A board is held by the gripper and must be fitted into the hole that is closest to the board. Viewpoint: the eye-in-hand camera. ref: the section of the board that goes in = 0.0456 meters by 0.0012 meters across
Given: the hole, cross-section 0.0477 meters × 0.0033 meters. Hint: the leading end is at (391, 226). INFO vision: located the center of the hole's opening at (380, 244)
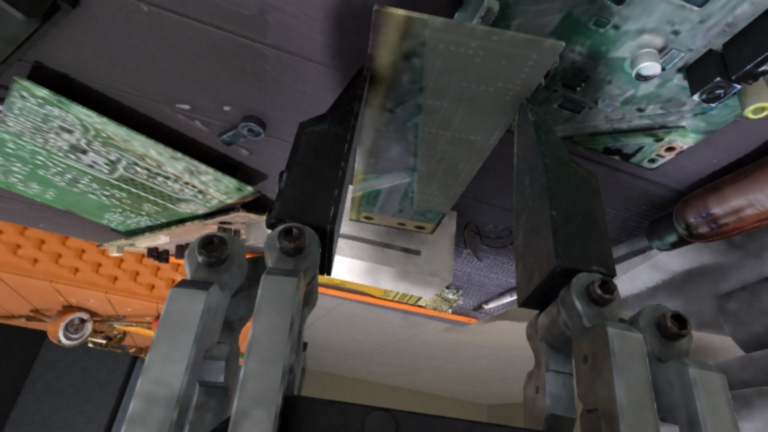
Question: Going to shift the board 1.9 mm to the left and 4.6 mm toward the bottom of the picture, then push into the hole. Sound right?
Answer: No. Tilt the board's rear end 8.6° to the right and 6.2° toward the top of the picture, pivoting on its leading end. Then make that move, and slide it straight in.

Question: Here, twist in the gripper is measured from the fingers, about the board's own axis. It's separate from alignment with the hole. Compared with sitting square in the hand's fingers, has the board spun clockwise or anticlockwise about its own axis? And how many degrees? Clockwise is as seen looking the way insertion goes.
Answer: 0.5° anticlockwise
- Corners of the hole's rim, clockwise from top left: (339, 232), (421, 251), (421, 256), (338, 237)
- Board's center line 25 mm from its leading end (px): (397, 210)
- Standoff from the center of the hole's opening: 14.4 mm
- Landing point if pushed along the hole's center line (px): (384, 237)
